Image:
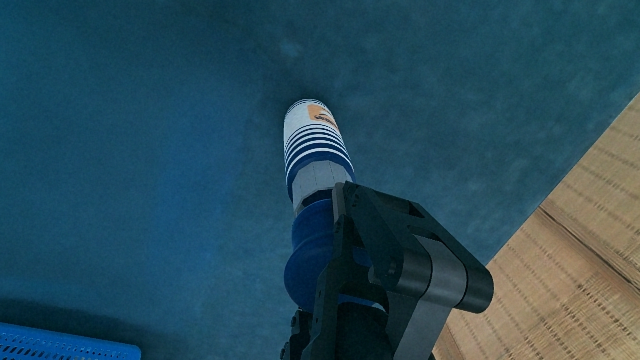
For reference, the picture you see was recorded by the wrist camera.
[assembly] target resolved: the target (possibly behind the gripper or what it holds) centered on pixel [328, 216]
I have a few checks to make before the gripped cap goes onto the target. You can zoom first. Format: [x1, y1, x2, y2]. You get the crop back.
[260, 150, 410, 300]
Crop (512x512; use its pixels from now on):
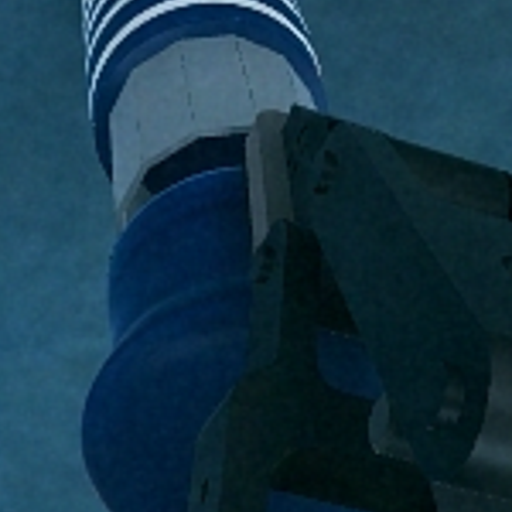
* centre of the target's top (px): (233, 227)
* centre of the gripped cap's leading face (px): (249, 287)
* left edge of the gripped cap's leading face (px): (110, 310)
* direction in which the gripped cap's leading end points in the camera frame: [-0.01, -0.47, 0.89]
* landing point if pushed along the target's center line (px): (241, 250)
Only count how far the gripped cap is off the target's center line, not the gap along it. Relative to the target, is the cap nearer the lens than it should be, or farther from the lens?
Farther
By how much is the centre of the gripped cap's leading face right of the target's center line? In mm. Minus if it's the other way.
+1
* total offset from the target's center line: 5 mm
